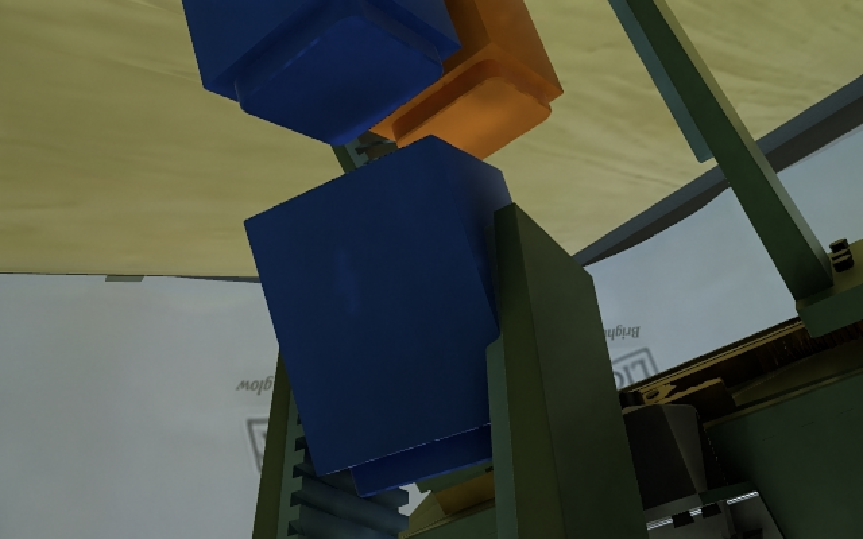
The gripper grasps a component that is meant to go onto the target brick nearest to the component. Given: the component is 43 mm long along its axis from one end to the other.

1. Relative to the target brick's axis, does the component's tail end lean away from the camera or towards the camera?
away
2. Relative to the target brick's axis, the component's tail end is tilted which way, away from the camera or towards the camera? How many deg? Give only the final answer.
away, 11°
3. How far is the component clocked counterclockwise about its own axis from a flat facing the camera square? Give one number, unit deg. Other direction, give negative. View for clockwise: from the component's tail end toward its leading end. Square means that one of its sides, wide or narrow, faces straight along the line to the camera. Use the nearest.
22
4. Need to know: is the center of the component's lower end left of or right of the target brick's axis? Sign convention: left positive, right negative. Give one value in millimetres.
-0.3
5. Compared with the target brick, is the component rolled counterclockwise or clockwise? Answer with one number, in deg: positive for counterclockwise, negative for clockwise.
-9
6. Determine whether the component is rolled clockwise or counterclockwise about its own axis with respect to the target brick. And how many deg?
clockwise, 9°
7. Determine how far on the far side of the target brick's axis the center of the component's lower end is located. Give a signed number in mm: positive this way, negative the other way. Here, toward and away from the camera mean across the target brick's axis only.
0.4
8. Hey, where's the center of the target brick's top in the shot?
(345, 90)
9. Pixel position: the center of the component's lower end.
(381, 193)
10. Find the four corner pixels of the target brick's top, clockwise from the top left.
(230, 109), (353, 10), (452, 72), (340, 151)
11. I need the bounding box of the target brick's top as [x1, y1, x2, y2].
[230, 10, 452, 151]
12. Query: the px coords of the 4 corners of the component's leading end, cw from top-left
(241, 220), (431, 132), (501, 169), (345, 237)
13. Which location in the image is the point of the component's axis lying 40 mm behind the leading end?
(460, 437)
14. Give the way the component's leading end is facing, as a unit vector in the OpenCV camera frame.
[-0.31, -0.94, 0.16]
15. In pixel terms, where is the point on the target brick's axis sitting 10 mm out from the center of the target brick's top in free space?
(362, 140)
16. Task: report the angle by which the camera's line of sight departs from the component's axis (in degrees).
74°
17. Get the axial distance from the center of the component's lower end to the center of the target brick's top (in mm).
20.0 mm
